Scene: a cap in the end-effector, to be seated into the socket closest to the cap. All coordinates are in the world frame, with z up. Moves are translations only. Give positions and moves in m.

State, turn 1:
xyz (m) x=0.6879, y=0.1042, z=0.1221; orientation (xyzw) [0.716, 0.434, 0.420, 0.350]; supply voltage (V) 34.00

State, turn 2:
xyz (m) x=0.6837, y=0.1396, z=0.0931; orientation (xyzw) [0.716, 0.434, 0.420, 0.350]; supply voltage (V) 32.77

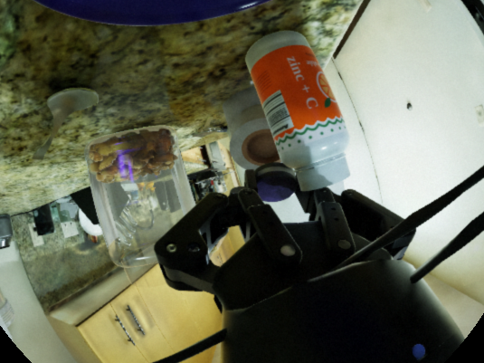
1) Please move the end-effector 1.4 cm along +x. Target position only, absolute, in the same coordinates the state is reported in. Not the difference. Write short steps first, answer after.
Now at x=0.6837, y=0.1396, z=0.0931
Move by x=0.0140, y=0.0000, z=0.0000
x: 0.6837 + 0.0140 = 0.6977
y: 0.1396 + 0.0000 = 0.1396
z: 0.0931 + 0.0000 = 0.0931
So: x=0.6977, y=0.1396, z=0.0931
